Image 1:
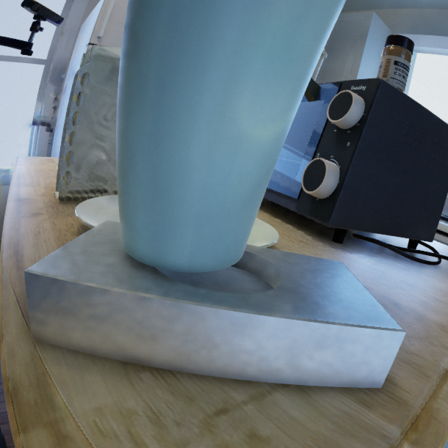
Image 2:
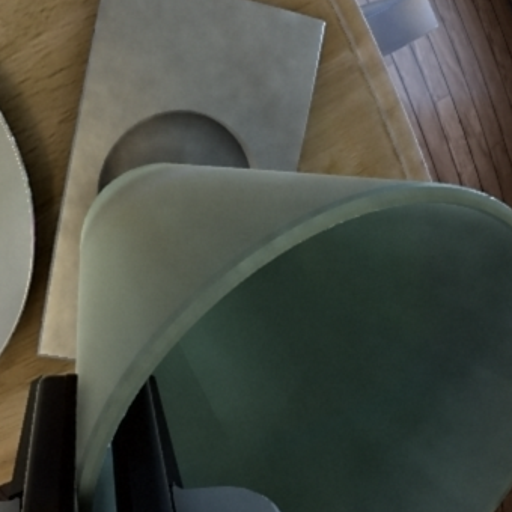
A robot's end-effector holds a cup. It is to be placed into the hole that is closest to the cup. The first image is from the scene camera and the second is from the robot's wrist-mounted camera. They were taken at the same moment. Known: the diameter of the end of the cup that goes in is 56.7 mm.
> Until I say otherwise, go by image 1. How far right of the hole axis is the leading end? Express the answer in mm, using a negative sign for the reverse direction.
-16
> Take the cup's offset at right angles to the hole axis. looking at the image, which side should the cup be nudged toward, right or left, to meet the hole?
right
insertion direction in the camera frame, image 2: [-0.12, -0.13, 0.98]
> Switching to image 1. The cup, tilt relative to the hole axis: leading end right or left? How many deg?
right, 1°
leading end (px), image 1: (182, 243)
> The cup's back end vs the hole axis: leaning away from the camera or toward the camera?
toward
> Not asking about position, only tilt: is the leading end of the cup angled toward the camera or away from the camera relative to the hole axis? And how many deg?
away, 6°
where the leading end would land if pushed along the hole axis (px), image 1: (181, 253)
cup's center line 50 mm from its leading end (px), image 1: (200, 128)
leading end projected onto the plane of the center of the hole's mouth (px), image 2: (157, 238)
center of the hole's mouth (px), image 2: (181, 193)
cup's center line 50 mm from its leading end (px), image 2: (207, 294)
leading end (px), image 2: (159, 241)
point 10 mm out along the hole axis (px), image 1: (221, 241)
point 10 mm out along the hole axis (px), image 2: (186, 199)
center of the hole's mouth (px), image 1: (217, 263)
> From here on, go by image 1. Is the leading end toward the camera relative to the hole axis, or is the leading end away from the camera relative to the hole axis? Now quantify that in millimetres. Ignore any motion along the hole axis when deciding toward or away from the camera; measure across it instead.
away, 6 mm
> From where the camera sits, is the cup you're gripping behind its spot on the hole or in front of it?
Behind
